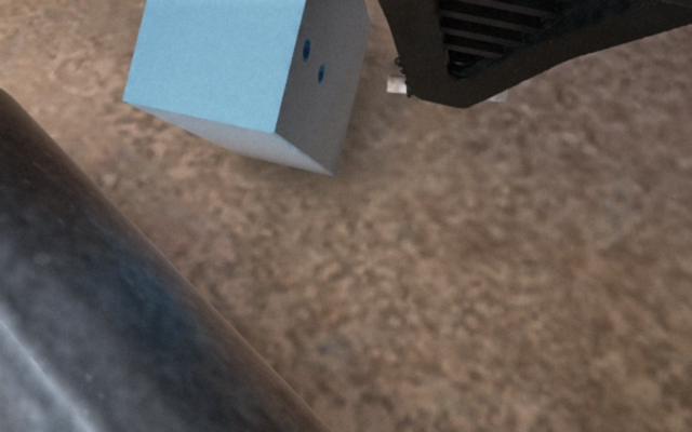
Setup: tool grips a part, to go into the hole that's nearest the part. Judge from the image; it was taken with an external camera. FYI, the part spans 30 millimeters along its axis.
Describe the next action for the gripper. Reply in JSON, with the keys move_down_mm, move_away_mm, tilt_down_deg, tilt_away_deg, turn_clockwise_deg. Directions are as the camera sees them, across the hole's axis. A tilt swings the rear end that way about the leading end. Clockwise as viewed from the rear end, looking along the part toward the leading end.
{"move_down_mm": 0.8, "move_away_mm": -2.1, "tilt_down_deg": 6, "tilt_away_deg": -6, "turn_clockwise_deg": 0}
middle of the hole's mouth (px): (321,73)
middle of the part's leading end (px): (387,82)
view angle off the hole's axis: 75.8 degrees
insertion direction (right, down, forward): [-0.96, -0.23, 0.15]
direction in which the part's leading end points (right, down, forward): [-0.99, -0.10, 0.08]
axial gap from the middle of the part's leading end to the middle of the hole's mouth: 16.8 mm
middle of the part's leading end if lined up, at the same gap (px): (385,85)
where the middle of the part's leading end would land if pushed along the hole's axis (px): (323,70)
